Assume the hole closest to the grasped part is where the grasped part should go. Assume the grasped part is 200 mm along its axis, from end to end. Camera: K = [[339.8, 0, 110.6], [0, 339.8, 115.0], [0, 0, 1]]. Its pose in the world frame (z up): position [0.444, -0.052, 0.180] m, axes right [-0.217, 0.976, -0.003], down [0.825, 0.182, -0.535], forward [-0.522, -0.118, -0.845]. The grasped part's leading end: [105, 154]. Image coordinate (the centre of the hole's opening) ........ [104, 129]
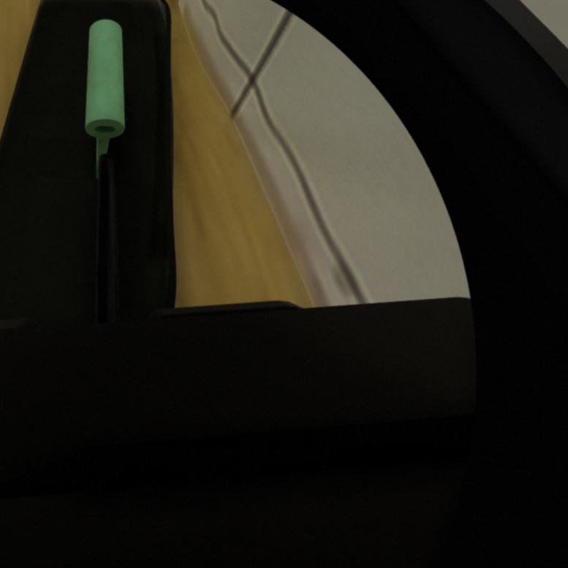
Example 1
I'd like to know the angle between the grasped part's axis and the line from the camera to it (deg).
79.1 degrees
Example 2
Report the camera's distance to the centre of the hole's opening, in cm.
11.5 cm
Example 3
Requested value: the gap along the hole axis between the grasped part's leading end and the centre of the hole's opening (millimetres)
8.5 mm
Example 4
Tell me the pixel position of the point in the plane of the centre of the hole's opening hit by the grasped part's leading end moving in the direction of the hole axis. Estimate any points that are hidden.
[105, 131]
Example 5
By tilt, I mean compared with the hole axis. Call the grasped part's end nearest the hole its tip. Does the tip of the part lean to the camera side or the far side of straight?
It leans to the camera side, by 14.9°.
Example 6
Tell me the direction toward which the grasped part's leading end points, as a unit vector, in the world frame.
[-0.94, -0.21, 0.26]
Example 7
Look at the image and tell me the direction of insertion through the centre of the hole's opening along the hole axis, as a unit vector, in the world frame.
[-0.98, -0.22, 0.00]
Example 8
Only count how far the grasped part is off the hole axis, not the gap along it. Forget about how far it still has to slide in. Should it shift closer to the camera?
Yes
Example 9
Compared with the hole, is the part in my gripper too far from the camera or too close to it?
It's too far from the camera.
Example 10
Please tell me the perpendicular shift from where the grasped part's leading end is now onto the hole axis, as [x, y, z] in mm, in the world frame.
[0.1, -0.3, 1.6]
